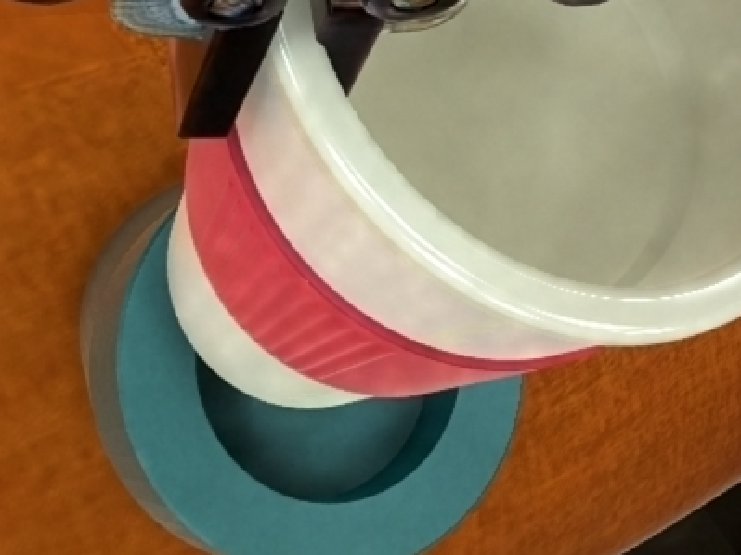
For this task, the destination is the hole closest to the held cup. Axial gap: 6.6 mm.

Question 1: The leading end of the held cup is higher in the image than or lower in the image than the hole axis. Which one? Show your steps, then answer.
Leading end at (304, 269), hole at (333, 360)
Gap along the axis ≈ 6.6 mm
Pushed straight in, it lands at (295, 273)
Its miss has a component of 94.4 px up in the image
Scale that way ≈ 4.0 px/mm
Offset = 94.4 / 4.0 = 23.6 mm
Answer: Higher

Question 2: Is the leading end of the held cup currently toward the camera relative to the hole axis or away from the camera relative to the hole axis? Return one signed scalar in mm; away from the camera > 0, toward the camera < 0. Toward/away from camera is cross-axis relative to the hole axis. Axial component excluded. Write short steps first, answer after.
Leading end at (304, 269), hole at (333, 360)
Gap along the axis ≈ 6.6 mm
Pushed straight in, it lands at (295, 273)
Its miss has a component of 12.3 px toward the camera
Scale that way ≈ 3.74 px/mm
Offset = 12.3 / 3.74 = 3.3 mm
Answer: -3.3

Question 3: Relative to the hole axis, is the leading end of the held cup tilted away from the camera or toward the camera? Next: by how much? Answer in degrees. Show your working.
Leading end at (304, 269)
50 mm back along its center line: (361, 214)
If it were straight, that would be at (381, 236)
The difference has a component of 11.6 px toward the camera
At about 4.38 px/mm, that's 11.6 / 4.38 = 2.6 mm
Its back end leans asin(2.6 / 50) = 3° that way, so its leading end points away from the camera
Answer: Away, 3°

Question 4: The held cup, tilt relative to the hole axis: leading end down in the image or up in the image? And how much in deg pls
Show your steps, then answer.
Leading end at (304, 269)
50 mm back along its center line: (361, 214)
If it were straight, that would be at (381, 236)
The difference has a component of 27.1 px up in the image
At about 4.84 px/mm, that's 27.1 / 4.84 = 5.6 mm
Its back end leans asin(5.6 / 50) = 6° that way, so its leading end points down in the image
Answer: Down, 6°
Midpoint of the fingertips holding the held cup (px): (253, 66)
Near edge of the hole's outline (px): (200, 400)
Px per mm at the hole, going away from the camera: 3.7
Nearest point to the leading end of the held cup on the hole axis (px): (342, 358)
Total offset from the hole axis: 23.8 mm
